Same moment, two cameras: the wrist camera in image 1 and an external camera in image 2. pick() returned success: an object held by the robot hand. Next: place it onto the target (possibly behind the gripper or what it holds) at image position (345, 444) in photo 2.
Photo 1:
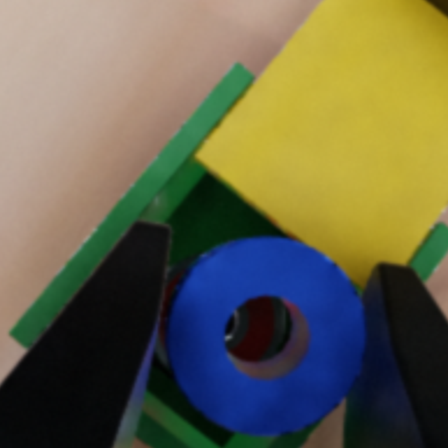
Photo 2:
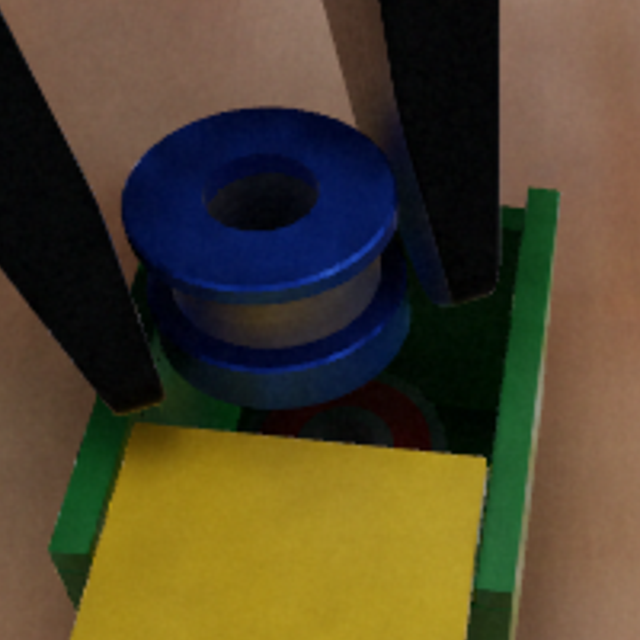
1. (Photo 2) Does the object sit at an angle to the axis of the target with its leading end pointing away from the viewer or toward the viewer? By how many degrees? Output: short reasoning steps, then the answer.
If it were straight, the object would be seen about 38° from end-on
It's seen about 43° from end-on
Its back end leans 43 - 38 = 5° away from the viewer, so its leading end points toward the viewer
Answer: toward, 5 deg

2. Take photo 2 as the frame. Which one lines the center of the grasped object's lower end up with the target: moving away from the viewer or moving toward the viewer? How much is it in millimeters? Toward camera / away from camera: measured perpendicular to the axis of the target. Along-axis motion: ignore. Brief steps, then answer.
Leading end at (287, 317), target at (345, 444)
Gap along the axis ≈ 21.1 mm
Pushed straight on, it lands at (307, 454)
Its miss has a component of 5.2 px toward the viewer
Scale that way ≈ 8.83 px/mm
Offset = 5.2 / 8.83 = 0.6 mm
Answer: away, 0.6 mm
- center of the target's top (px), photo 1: (215, 319)
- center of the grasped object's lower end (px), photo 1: (254, 325)
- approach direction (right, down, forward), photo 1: [-0.08, 0.32, 0.94]
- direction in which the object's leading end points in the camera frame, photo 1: [-0.09, 0.23, 0.97]
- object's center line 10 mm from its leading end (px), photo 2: (269, 230)
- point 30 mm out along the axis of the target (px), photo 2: (322, 237)
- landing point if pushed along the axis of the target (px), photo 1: (241, 326)

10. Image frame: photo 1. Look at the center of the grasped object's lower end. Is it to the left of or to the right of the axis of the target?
right

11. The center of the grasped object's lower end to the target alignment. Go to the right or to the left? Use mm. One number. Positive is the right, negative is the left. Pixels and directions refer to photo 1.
-3.4
